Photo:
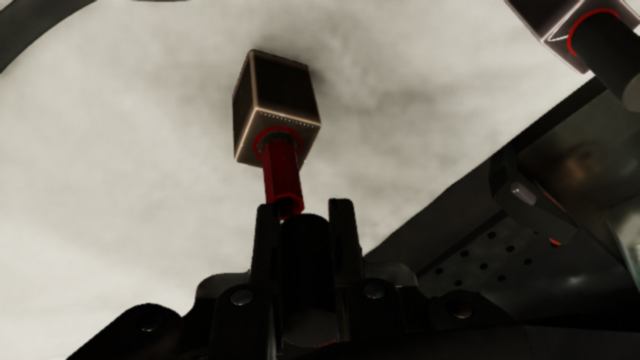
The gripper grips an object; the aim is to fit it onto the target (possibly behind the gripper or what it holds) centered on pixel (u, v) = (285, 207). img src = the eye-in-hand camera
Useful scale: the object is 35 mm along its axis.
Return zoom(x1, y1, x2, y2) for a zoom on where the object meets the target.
zoom(180, 110, 430, 360)
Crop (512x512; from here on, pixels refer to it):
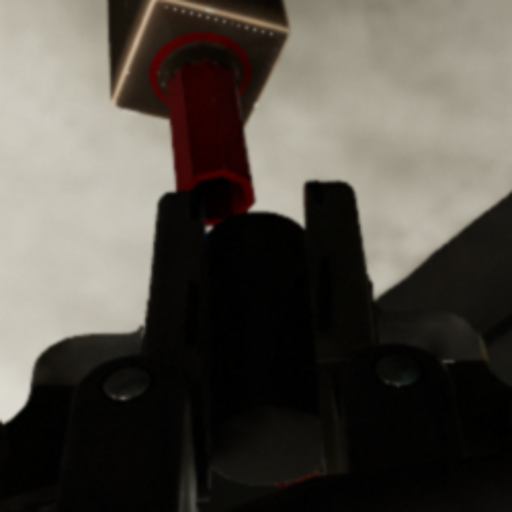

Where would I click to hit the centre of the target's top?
[216, 199]

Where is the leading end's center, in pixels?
[255, 251]

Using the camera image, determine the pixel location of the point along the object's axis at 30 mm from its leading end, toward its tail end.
[267, 417]

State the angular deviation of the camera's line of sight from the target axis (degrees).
44°

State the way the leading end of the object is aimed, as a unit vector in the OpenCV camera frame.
[-0.07, -0.64, 0.76]

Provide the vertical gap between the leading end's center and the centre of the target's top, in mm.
15.3 mm

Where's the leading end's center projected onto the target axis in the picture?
[225, 269]

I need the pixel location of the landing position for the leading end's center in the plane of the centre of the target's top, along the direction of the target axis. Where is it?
[244, 181]

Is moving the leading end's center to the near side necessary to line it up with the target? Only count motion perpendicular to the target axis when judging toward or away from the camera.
no

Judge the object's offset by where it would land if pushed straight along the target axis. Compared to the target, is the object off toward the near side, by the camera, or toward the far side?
Toward the near side, 3.0 mm.

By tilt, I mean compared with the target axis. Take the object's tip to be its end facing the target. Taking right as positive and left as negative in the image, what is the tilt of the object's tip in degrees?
3°

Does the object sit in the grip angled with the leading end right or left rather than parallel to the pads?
left

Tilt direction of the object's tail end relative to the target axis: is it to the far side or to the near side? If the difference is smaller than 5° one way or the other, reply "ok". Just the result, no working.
ok
